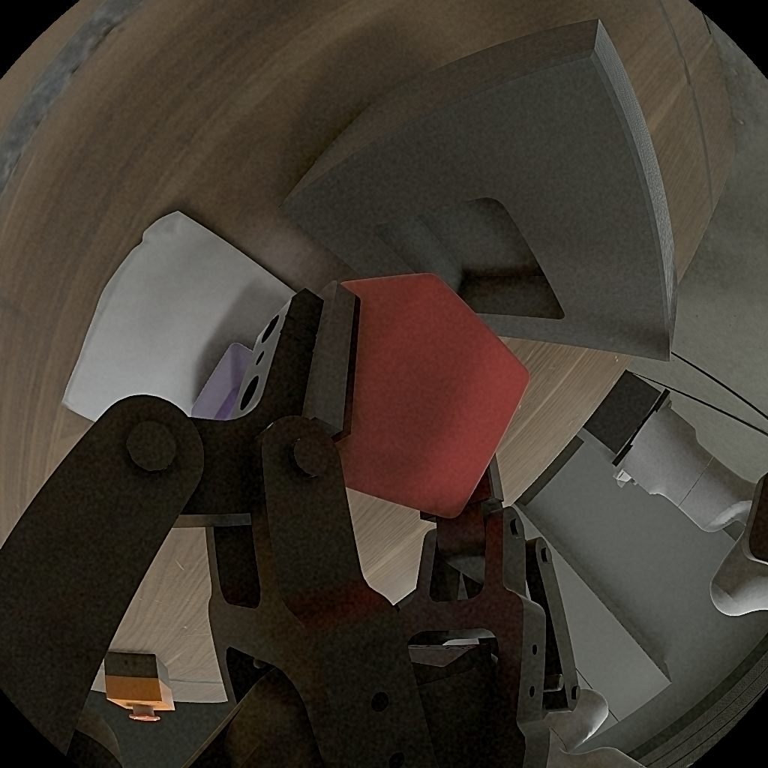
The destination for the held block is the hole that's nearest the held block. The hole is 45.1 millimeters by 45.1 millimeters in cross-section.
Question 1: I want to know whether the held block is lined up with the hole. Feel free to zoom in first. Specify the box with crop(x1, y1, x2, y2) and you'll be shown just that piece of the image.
crop(250, 170, 690, 610)
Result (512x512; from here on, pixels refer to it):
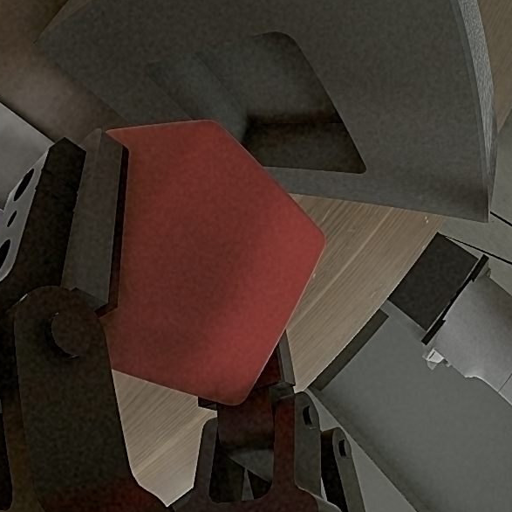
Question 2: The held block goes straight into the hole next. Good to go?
Not yet. Swing the held block's tail end 4° toward the camera, pivoting on its leading end. Twist it 4° clockwise, as seen from its tail end. Shift the held block 2.1 mm right and 1.9 mm away from the camera. Then slide it straight in.
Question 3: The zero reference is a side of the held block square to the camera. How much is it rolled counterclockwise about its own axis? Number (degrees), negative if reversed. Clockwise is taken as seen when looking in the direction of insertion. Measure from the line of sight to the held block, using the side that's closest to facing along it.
-36
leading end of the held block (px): [215, 175]
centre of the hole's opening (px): [255, 115]
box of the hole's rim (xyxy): [138, 28, 369, 175]
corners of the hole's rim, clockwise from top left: [138, 67], [287, 28], [369, 175], [236, 165]
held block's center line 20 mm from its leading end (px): [171, 255]
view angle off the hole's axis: 58°
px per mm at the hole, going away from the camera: 2.1
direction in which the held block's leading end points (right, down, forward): [0.48, -0.87, 0.07]
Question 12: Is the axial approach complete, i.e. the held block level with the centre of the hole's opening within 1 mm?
no
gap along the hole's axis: 19.8 mm
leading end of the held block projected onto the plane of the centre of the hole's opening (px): [248, 107]
